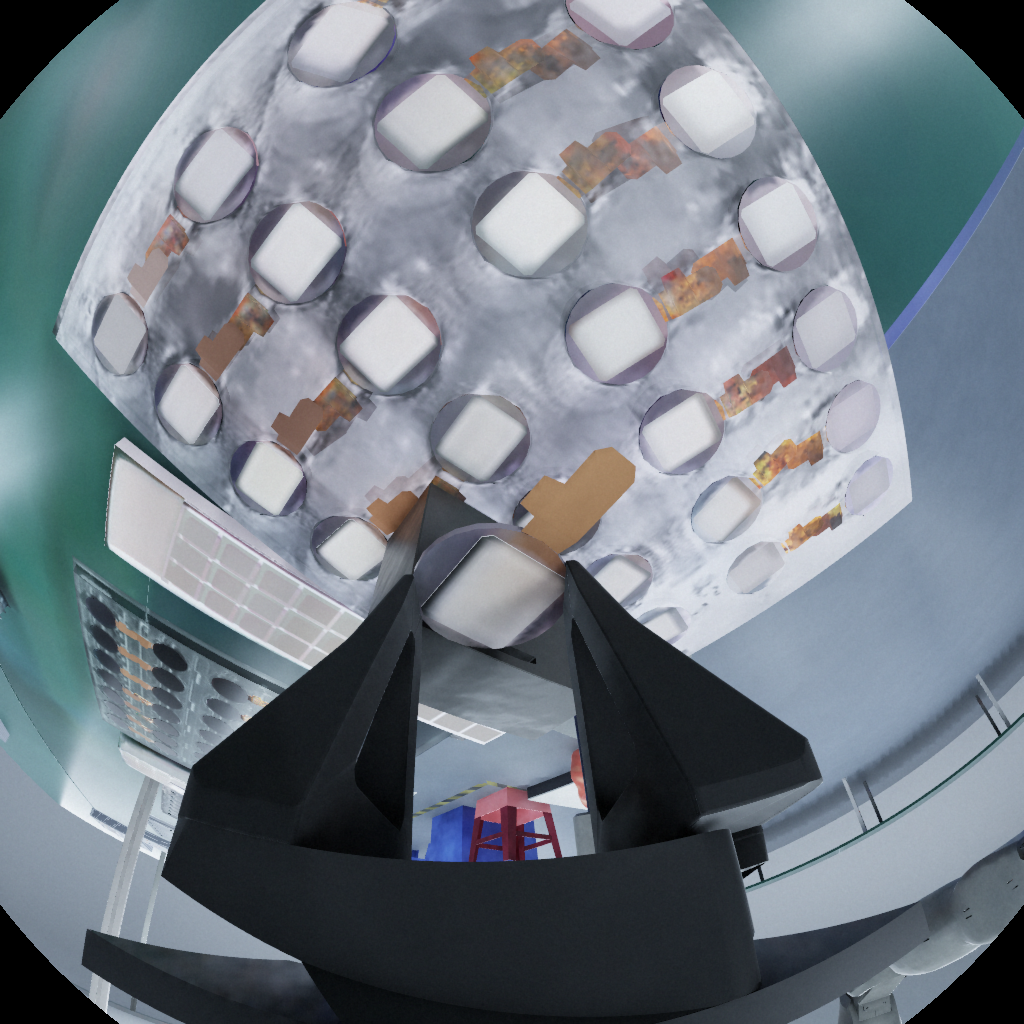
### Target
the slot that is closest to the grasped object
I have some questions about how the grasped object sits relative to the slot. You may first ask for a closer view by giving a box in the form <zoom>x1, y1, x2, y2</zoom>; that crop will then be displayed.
<zoom>100, 290, 640, 830</zoom>
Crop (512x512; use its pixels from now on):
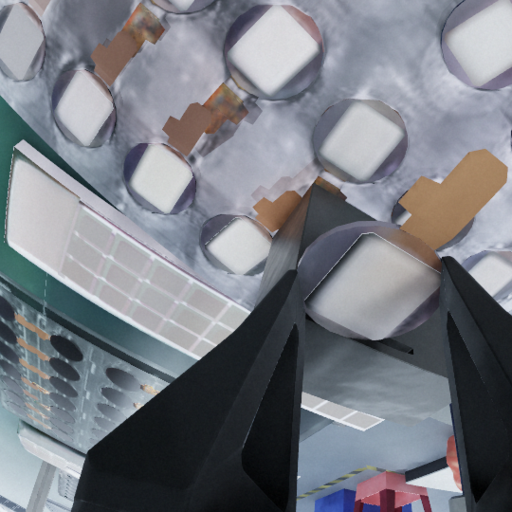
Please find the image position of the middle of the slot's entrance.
(366, 332)
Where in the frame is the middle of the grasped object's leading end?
(332, 329)
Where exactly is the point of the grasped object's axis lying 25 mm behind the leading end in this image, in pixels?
(379, 278)
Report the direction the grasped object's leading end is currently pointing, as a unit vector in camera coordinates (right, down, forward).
[-0.58, 0.70, 0.41]
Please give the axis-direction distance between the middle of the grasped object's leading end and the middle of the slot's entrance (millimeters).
6.7
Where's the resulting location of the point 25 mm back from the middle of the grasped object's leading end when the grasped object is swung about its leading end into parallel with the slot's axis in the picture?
(381, 280)
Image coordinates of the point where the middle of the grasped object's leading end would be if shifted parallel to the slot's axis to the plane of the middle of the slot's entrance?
(320, 340)
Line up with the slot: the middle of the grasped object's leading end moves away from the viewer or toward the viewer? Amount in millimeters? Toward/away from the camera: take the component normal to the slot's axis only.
19.7 mm away
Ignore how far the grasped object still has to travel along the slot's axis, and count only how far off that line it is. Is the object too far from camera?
No
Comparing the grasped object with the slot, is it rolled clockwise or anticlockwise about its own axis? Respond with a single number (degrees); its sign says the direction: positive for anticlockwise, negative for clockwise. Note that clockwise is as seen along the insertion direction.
-2
